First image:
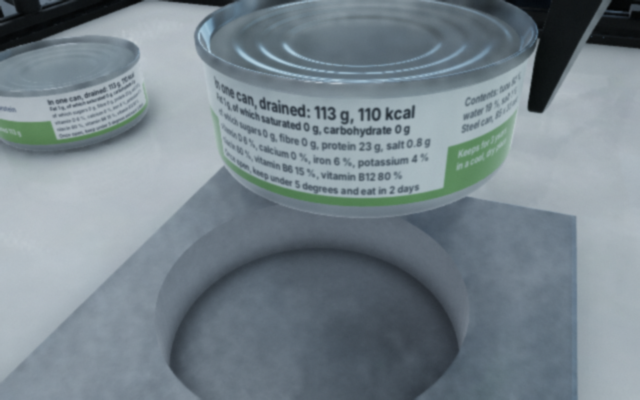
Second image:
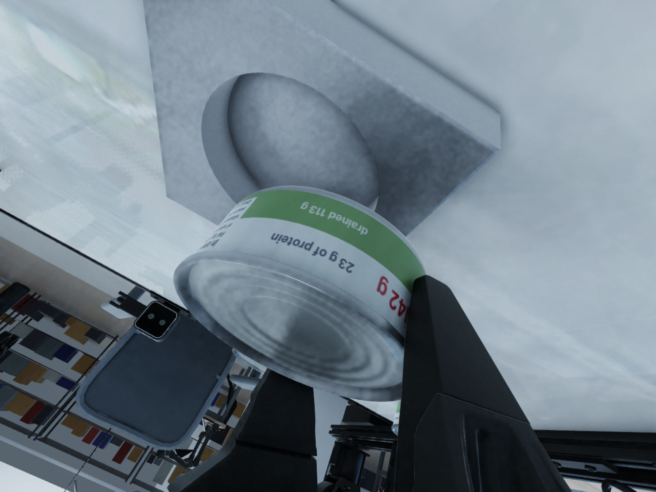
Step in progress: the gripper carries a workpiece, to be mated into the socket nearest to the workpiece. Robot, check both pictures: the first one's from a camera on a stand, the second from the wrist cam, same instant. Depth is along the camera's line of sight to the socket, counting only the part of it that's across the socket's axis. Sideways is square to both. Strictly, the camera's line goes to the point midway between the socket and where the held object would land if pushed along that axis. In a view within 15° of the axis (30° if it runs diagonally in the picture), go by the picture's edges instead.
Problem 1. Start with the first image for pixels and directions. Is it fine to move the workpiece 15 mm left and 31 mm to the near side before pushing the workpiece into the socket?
Yes. It's already straight, so go ahead.
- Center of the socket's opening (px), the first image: (311, 288)
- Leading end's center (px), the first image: (360, 140)
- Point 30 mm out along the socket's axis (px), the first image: (307, 199)
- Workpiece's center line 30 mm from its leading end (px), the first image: (361, 39)
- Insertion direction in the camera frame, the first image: [0.03, 0.82, 0.57]
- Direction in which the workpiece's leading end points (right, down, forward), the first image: [0.03, 0.82, 0.57]
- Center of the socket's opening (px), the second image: (286, 176)
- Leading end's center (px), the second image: (324, 265)
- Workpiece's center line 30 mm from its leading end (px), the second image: (294, 331)
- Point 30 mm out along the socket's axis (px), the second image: (252, 220)
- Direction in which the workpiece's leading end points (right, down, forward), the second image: [0.35, -0.71, 0.61]
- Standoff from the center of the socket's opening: 30 mm
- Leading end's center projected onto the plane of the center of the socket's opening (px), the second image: (347, 218)
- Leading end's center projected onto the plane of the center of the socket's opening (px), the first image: (359, 221)
